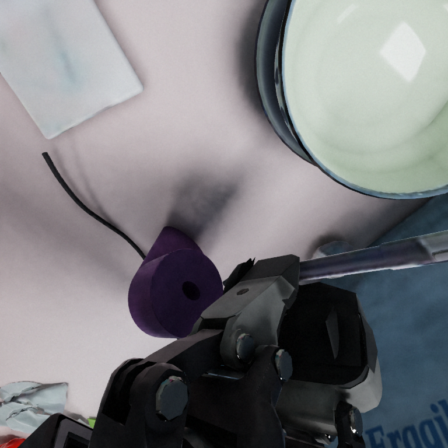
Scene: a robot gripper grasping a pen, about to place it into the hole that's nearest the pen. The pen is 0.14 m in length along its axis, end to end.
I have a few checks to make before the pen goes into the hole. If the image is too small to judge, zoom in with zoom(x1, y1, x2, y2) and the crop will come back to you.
zoom(150, 230, 250, 330)
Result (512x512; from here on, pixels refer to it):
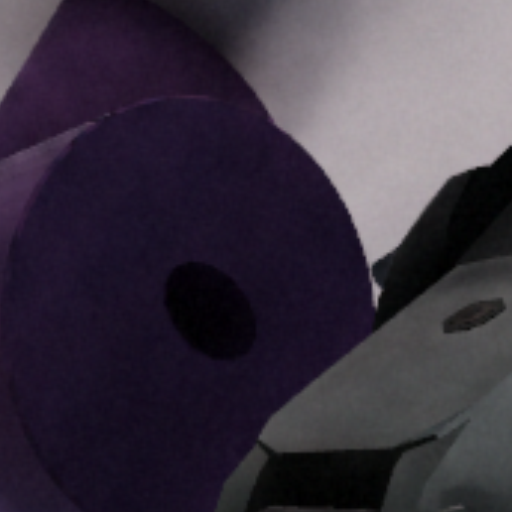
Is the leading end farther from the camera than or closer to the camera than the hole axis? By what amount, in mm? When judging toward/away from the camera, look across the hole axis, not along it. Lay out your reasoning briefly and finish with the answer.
Leading end at [383, 278], hole at [211, 311]
Gap along the axis ≈ 22.0 mm
Pushed straight in, it lands at [270, 301]
Its miss has a component of 59.8 px farther from the camera
Scale that way ≈ 6.51 px/mm
Offset = 59.8 / 6.51 = 9.2 mm
Answer: 9.2 mm farther
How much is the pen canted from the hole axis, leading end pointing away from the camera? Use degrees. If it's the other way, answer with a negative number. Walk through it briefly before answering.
If it were straight, the pen would be seen about 42° from end-on
It's seen about 45° from end-on
Its rear end leans 45 - 42 = 3° farther from the camera, so its leading end points closer to the camera
Answer: -3
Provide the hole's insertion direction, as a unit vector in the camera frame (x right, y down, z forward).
[-0.66, 0.30, 0.69]
